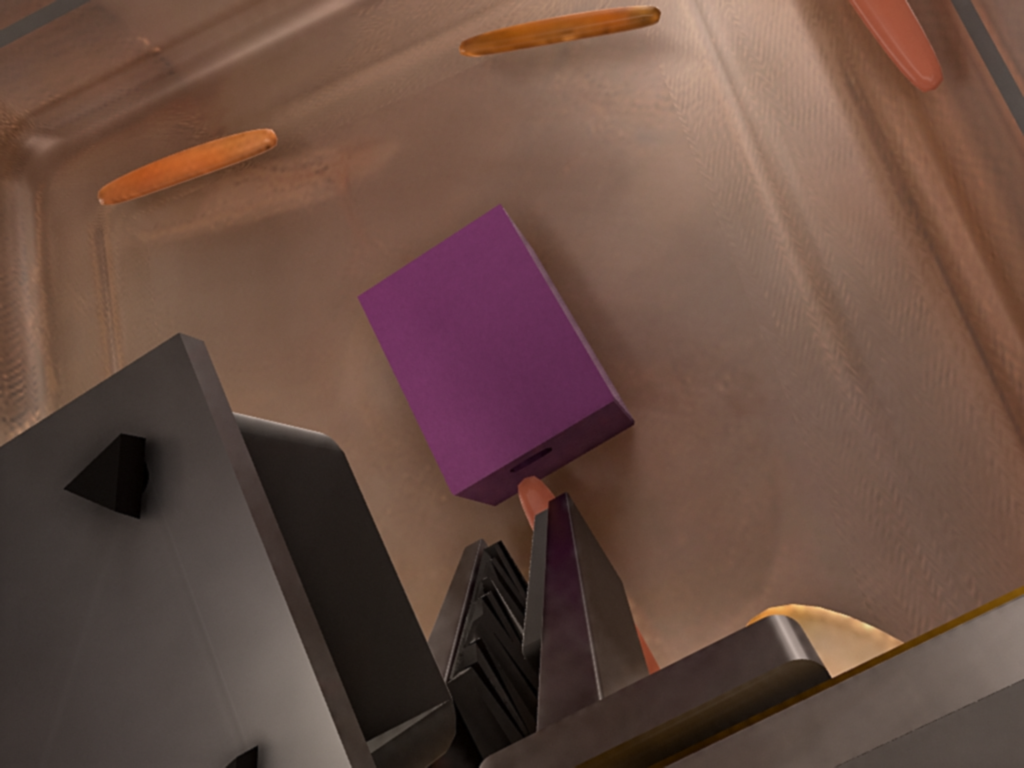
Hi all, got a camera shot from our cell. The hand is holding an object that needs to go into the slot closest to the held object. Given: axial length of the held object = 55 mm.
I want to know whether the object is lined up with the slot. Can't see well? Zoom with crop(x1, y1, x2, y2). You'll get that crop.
crop(480, 420, 590, 530)
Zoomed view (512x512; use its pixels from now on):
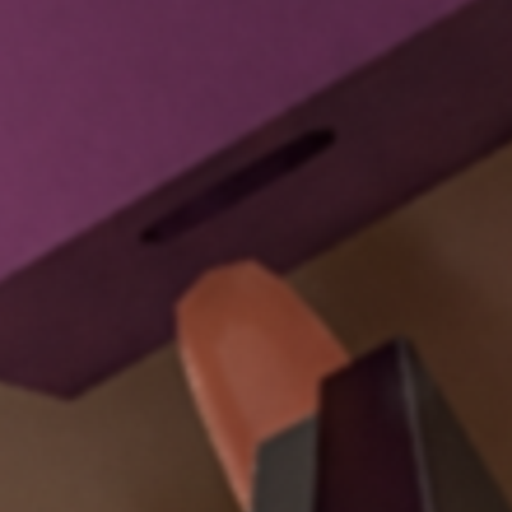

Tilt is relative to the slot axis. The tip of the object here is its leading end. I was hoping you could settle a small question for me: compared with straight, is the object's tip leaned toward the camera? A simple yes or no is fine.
Yes

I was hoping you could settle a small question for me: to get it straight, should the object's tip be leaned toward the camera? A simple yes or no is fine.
No

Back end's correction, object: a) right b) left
b

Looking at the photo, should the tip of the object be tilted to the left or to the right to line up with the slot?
To the right.

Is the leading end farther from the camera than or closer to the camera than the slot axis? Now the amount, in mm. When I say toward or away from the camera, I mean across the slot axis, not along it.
3.2 mm farther

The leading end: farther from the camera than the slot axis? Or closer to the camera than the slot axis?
farther
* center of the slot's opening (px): [238, 186]
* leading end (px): [209, 270]
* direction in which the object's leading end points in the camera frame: [-0.50, -0.84, 0.19]
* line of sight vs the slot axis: 75°
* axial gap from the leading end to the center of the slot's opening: 1.6 mm
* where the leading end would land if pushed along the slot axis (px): [190, 235]
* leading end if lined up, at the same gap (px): [257, 222]
